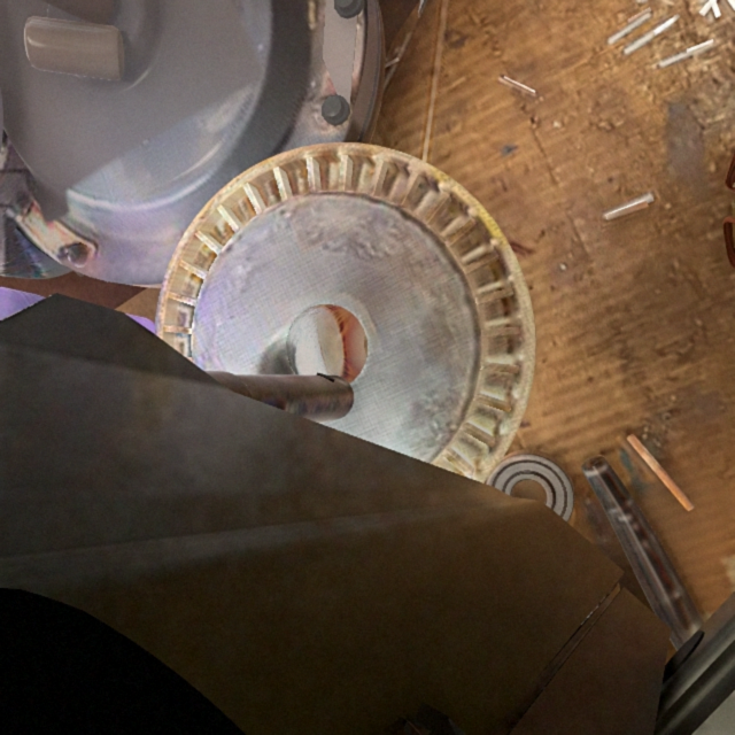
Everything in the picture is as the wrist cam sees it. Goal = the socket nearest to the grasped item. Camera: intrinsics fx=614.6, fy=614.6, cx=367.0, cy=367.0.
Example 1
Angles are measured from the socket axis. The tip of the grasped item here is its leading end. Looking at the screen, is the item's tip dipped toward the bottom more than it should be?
Yes
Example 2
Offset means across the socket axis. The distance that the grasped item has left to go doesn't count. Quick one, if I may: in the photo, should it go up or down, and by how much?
Up, 16 mm
